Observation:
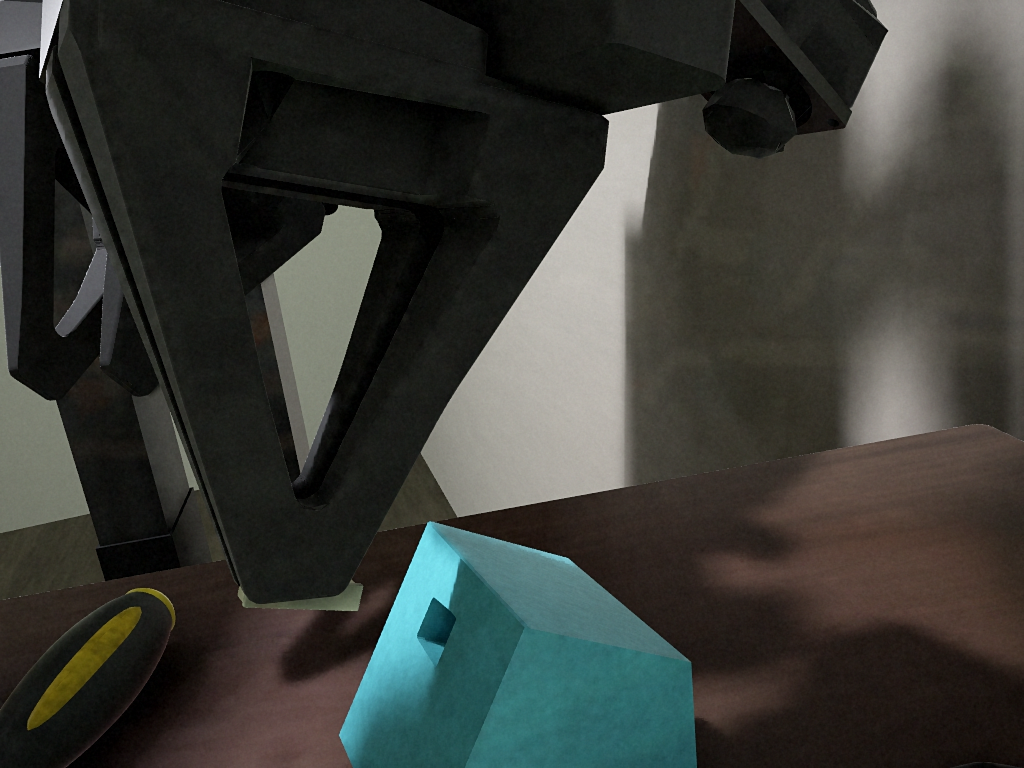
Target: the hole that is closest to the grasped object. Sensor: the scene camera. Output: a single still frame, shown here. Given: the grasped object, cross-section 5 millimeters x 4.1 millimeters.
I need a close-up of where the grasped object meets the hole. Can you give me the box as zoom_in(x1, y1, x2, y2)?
zoom_in(320, 490, 540, 710)
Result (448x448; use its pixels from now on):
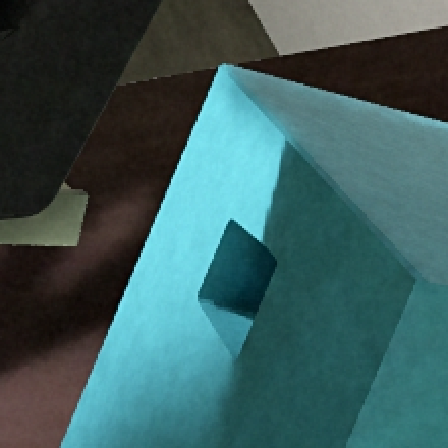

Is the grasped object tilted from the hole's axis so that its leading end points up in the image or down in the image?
Up

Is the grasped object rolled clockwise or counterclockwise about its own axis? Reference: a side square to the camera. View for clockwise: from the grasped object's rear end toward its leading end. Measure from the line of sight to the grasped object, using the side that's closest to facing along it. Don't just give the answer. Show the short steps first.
Across its leading end, its midline runs from x=66, y=236 to x=77, y=184
Square to the camera, that would run from x=69, y=237 to x=74, y=183
So it's rolled about 17° clockwise
=> Clockwise

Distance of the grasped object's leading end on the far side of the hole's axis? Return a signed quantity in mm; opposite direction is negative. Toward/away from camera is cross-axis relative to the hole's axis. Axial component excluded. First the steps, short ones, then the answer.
Leading end at x=71, y=210, hole at x=235, y=282
Gap along the axis ≈ 16.9 mm
Pushed straight in, it lands at x=258, y=249
Its miss has a component of 16.0 px closer to the camera
Scale that way ≈ 5.98 px/mm
Offset = 16.0 / 5.98 = 2.7 mm
=> -2.7

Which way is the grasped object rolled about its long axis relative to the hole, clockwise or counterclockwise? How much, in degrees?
Counterclockwise, 8°

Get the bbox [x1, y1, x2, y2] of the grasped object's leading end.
[55, 181, 88, 246]

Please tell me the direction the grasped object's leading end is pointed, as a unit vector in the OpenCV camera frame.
[0.82, 0.18, 0.54]

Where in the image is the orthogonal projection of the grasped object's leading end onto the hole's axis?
x=49, y=245
